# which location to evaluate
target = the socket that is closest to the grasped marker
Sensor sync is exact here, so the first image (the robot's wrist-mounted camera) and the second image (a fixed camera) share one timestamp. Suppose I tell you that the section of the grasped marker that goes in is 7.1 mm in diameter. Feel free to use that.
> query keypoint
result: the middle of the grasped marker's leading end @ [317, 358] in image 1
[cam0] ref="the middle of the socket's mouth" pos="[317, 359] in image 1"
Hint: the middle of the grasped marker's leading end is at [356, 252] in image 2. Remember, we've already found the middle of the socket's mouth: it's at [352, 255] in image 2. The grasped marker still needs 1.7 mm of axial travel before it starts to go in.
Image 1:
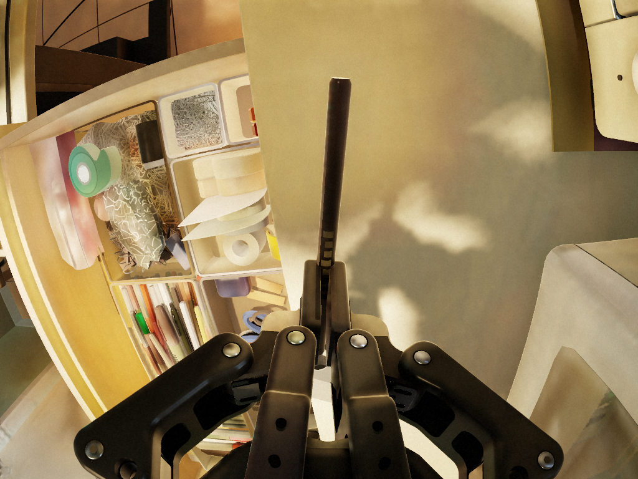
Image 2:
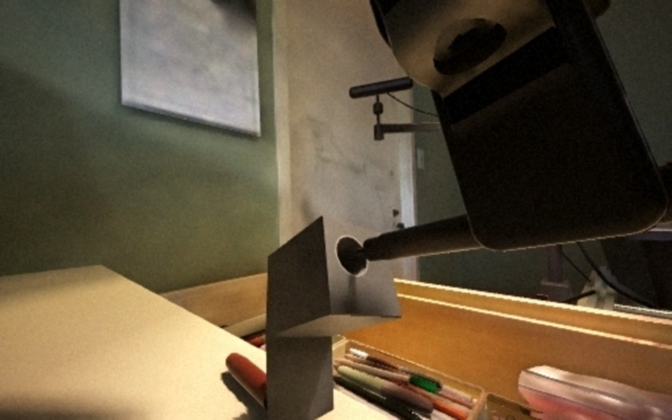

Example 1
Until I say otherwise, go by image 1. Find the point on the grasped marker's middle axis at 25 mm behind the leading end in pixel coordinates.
[320, 325]

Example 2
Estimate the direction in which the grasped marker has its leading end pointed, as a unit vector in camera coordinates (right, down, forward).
[-0.06, 0.85, 0.53]

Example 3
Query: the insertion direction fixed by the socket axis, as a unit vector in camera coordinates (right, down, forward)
[0.08, 0.70, 0.71]

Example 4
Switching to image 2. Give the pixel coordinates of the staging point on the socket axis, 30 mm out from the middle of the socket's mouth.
[437, 209]

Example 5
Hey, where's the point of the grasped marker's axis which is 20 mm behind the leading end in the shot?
[409, 242]

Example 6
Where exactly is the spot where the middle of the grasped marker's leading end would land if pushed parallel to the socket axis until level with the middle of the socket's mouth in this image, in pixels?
[352, 254]

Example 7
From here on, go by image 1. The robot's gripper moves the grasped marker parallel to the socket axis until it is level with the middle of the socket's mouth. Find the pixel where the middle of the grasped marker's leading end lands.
[317, 359]

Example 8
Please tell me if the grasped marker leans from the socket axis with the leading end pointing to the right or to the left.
left

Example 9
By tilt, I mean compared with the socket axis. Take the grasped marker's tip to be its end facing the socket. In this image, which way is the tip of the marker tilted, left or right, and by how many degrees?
Left, 10 degrees

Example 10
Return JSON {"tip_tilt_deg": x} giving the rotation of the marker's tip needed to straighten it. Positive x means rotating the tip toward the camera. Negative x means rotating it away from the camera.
{"tip_tilt_deg": -12}

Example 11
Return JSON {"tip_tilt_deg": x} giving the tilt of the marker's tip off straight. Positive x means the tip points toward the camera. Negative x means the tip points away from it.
{"tip_tilt_deg": 12}

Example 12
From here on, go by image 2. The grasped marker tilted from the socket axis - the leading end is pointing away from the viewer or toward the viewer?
away

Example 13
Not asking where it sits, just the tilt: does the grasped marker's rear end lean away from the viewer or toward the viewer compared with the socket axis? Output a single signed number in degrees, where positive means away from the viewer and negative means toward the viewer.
-10
